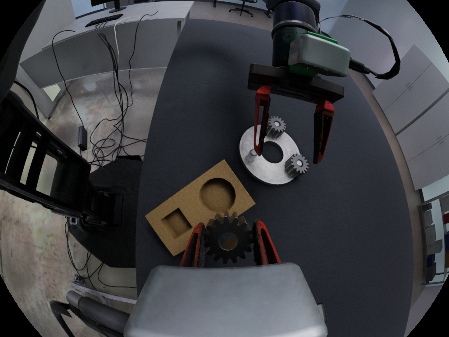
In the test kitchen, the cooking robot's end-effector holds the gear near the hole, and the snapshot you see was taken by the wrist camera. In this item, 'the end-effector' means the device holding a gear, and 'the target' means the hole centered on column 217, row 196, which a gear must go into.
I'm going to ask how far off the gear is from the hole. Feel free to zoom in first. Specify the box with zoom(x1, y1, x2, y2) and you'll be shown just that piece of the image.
zoom(170, 140, 300, 270)
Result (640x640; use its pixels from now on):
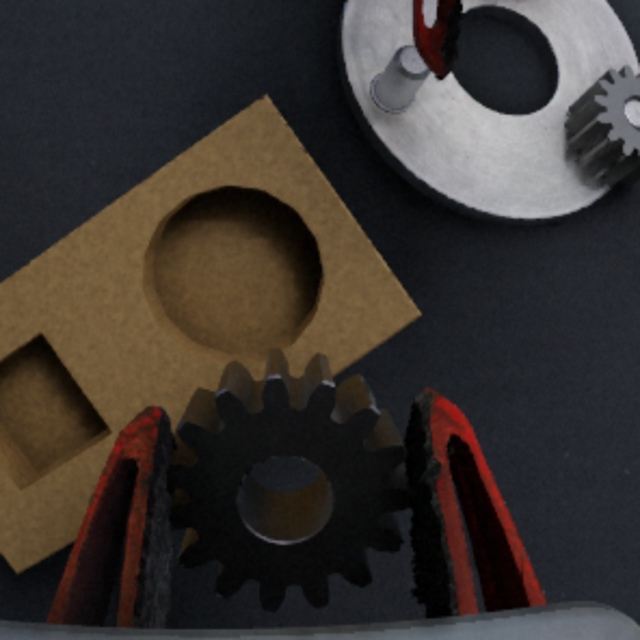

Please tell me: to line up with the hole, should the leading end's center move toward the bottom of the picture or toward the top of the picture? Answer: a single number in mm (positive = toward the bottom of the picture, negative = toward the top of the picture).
-30.0

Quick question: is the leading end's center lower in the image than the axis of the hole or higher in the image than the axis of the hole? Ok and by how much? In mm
lower, 30.0 mm

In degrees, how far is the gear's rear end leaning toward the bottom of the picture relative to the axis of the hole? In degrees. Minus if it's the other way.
-1

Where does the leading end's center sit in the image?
[285, 455]

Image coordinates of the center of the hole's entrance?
[232, 276]

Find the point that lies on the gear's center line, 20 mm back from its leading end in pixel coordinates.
[285, 490]

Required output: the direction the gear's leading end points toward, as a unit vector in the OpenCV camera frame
[0.02, 0.07, 1.00]

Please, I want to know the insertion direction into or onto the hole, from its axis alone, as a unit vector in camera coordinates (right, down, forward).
[0.03, 0.06, 1.00]

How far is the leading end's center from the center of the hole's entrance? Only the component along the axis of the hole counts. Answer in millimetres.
Can't tell exactly when looking along the axis: about 39 to 60 mm. A look from the side would settle it.

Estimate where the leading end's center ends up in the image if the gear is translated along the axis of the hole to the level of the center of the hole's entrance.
[287, 399]
